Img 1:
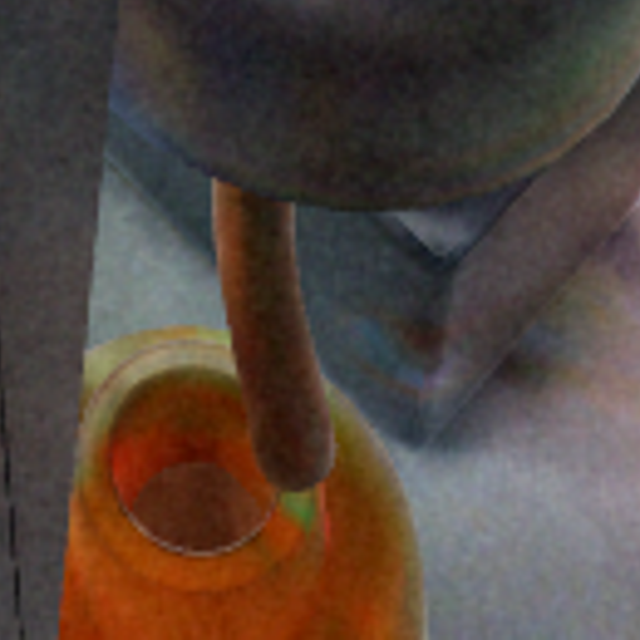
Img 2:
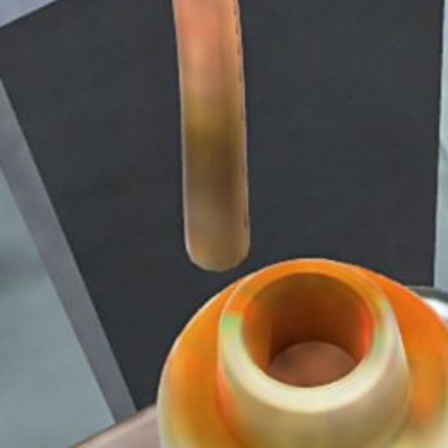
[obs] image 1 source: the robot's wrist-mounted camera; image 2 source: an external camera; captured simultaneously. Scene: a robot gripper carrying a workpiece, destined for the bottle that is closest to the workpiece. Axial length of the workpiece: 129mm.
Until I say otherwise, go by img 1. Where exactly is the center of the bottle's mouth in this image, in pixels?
[196, 457]
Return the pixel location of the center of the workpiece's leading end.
[293, 449]
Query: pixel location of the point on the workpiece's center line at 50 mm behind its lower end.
[303, 167]
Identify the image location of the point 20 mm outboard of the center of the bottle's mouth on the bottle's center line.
[195, 344]
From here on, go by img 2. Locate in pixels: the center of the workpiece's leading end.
[219, 250]
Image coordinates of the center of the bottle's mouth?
[306, 329]
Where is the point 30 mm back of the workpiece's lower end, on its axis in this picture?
[179, 59]
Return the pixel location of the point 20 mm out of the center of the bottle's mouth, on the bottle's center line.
[294, 239]
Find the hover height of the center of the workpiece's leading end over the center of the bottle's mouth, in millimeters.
13.3 mm
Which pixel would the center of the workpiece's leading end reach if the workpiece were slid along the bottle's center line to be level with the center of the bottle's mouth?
[232, 308]
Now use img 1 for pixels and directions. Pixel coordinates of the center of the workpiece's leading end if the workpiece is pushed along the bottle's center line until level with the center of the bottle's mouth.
[289, 522]
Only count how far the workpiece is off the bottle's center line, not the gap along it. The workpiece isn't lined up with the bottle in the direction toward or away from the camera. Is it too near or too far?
Too near
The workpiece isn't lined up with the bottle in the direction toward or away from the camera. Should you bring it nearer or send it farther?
Farther
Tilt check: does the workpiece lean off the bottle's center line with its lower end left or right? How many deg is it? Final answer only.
0°
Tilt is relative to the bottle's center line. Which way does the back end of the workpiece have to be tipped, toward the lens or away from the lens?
Away from the lens
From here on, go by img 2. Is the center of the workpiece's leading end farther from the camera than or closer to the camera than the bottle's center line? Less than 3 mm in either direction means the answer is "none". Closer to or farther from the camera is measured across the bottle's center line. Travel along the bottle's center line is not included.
Farther
